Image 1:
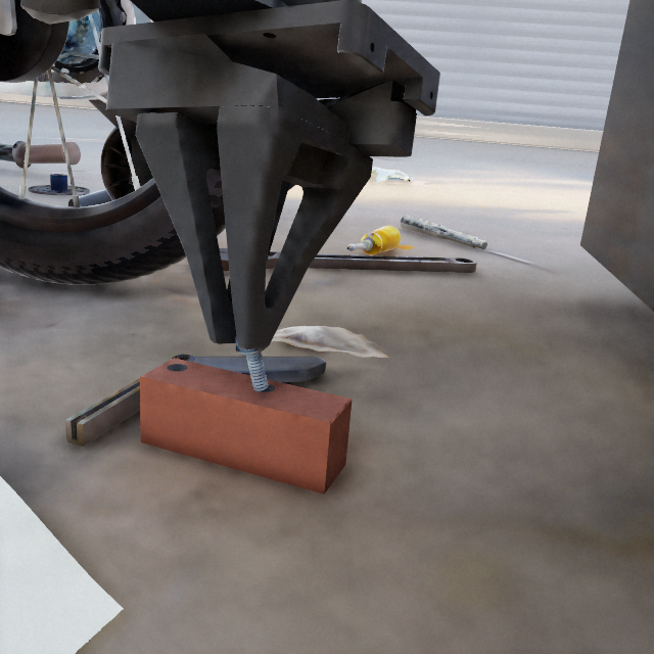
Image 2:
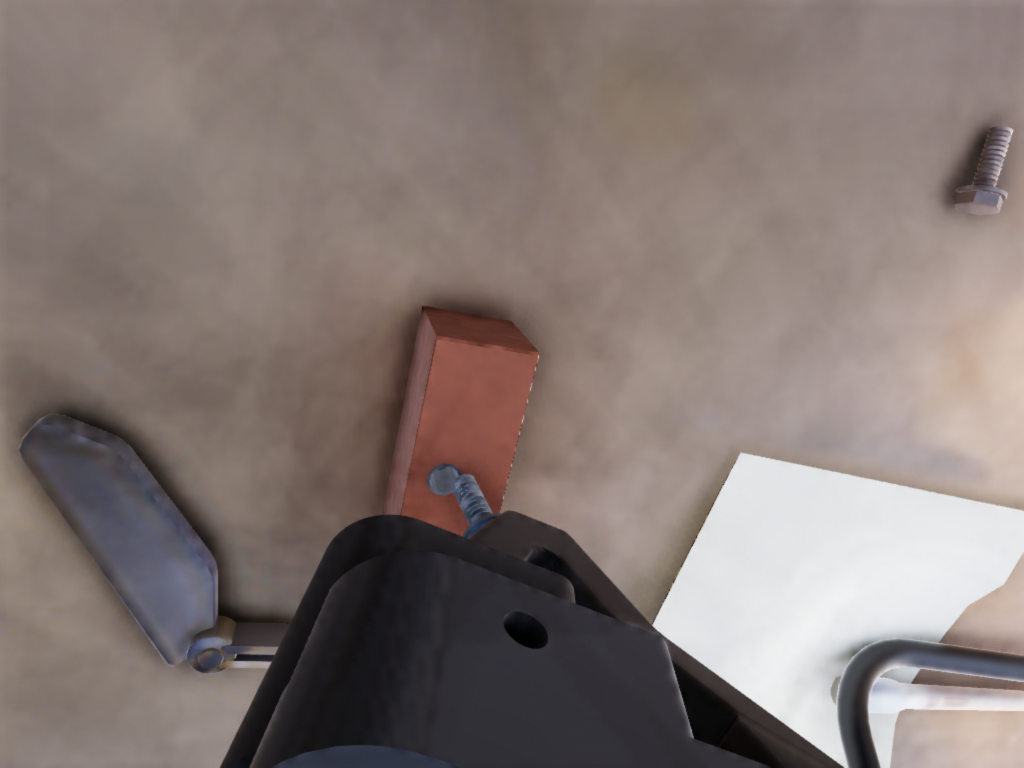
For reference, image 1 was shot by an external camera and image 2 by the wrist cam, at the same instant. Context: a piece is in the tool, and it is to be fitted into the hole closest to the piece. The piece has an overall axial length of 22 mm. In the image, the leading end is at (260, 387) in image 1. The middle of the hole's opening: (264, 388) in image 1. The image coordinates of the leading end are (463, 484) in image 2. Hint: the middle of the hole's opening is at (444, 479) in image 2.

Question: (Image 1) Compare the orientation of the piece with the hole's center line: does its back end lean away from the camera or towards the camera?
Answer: towards
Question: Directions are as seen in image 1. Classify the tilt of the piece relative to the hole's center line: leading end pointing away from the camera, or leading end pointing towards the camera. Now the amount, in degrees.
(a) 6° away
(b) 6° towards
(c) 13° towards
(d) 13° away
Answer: a
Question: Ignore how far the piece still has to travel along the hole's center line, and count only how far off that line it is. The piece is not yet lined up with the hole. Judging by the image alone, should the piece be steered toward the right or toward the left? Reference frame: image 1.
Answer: Toward the right
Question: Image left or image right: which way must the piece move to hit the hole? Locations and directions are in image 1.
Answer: Image right
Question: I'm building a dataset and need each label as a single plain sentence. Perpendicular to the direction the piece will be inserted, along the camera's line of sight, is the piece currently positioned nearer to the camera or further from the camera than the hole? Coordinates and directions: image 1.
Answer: It is positioned nearer to the camera.
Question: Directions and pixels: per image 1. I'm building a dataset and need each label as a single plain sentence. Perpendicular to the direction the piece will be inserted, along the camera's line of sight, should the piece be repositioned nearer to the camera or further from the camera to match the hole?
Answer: It should be repositioned further from the camera.
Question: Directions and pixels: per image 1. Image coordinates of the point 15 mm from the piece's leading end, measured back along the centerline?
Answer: (253, 352)
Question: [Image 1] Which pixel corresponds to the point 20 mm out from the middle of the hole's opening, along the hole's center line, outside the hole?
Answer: (266, 339)
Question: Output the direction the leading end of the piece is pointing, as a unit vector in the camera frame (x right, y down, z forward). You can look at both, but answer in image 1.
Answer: [0.14, 0.89, 0.42]
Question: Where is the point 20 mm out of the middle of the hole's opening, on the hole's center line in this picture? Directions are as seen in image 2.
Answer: (457, 525)
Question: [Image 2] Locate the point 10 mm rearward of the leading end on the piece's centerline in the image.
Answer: (477, 512)
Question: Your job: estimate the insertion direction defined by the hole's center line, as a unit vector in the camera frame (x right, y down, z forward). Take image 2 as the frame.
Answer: [-0.23, -0.34, 0.91]
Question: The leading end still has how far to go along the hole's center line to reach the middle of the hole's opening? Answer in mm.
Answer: 2.1 mm
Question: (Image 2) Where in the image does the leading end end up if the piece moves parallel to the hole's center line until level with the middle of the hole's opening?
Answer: (462, 479)
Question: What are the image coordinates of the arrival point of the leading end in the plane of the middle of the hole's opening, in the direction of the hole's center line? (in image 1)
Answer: (260, 392)
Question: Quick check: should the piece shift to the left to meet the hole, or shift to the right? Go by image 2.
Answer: It should shift to the left.
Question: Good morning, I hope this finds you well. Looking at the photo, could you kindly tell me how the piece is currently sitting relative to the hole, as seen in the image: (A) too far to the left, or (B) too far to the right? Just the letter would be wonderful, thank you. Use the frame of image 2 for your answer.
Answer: B
